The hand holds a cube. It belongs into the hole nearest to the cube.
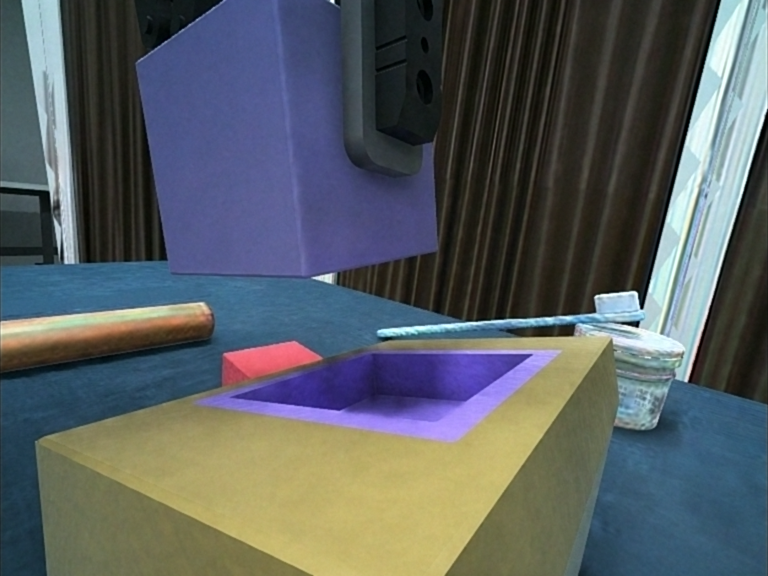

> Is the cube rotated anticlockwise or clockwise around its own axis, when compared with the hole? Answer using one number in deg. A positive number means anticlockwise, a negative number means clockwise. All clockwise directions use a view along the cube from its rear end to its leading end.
-1
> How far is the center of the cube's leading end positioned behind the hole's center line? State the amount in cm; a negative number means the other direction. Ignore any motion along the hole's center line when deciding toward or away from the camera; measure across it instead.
1.5
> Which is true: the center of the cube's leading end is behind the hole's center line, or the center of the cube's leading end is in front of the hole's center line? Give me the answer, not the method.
behind
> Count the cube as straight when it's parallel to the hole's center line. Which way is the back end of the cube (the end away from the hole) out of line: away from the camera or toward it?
Toward it
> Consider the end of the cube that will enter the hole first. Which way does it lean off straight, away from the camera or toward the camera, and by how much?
Away from the camera, 10°
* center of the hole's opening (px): (390, 374)
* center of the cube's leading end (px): (310, 262)
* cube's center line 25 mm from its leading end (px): (300, 165)
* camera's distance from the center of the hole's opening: 9.2 cm
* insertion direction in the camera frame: [0.11, 0.99, -0.02]
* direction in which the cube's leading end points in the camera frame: [0.07, 0.98, 0.16]
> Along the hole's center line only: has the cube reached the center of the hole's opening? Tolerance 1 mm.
no
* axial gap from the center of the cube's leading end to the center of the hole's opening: 2.9 cm
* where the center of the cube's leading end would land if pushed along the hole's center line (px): (322, 371)
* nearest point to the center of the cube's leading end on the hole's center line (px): (377, 249)
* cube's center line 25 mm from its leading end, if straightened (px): (300, 169)
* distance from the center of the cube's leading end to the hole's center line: 2.2 cm
